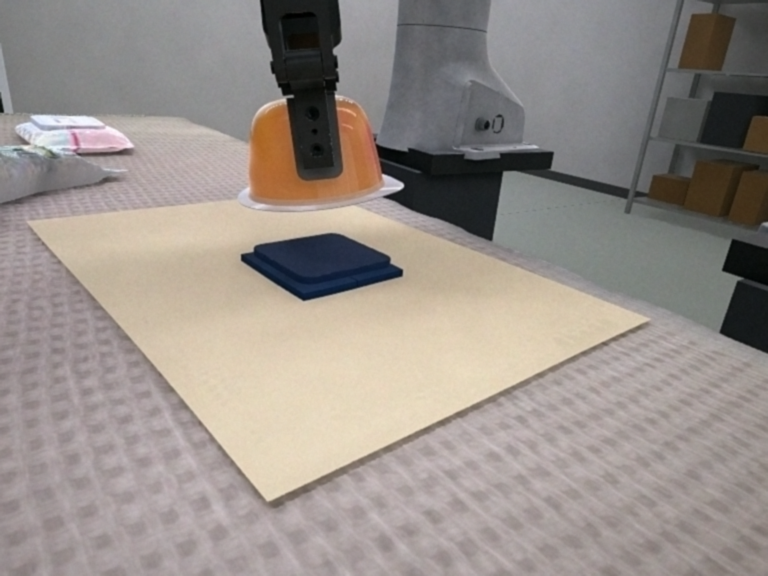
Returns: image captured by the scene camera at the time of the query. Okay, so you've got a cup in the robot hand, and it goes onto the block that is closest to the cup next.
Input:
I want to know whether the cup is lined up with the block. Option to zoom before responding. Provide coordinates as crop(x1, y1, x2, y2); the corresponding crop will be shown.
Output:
crop(170, 30, 460, 320)
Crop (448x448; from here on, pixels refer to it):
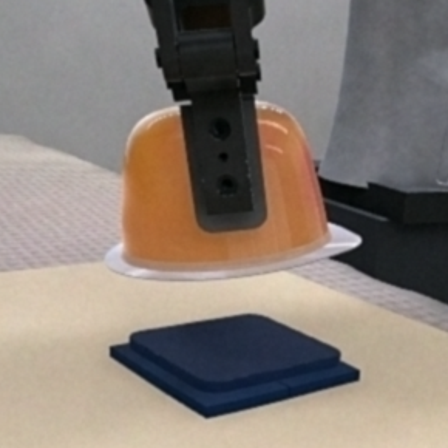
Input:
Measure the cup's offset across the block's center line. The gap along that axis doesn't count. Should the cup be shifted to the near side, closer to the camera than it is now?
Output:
Yes
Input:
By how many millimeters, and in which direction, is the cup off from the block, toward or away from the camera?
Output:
10.6 mm away from the camera
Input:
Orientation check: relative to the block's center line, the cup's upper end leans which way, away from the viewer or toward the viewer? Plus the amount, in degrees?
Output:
Toward, 1 deg
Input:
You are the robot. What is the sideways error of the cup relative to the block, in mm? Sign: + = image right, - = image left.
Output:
-1.4 mm
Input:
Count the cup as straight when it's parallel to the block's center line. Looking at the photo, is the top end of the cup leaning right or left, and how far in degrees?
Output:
Left, 8°
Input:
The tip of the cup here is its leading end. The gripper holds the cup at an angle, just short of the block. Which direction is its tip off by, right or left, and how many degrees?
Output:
Right, 8 degrees
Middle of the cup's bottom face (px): (234, 246)
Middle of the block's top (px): (235, 343)
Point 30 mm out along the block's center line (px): (238, 261)
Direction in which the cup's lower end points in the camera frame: [0.07, 0.91, 0.41]
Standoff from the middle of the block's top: 32.9 mm
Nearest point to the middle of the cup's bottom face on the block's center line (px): (238, 253)
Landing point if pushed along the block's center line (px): (231, 333)
